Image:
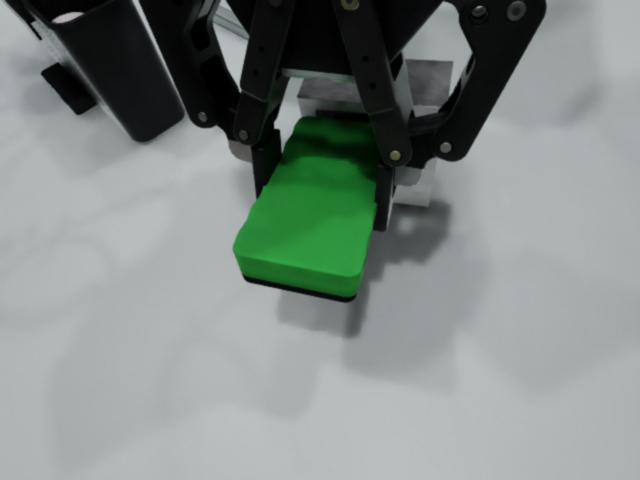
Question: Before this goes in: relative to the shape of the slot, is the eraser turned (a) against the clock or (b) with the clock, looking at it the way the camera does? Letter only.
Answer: b

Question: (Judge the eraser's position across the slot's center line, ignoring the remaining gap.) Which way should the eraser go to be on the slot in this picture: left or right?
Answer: right

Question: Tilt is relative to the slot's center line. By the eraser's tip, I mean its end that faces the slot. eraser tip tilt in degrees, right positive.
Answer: 3

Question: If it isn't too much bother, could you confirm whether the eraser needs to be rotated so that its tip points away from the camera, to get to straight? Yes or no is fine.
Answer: No

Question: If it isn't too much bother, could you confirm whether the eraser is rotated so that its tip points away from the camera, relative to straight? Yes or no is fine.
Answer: Yes

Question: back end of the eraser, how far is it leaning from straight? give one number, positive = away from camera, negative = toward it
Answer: -11°
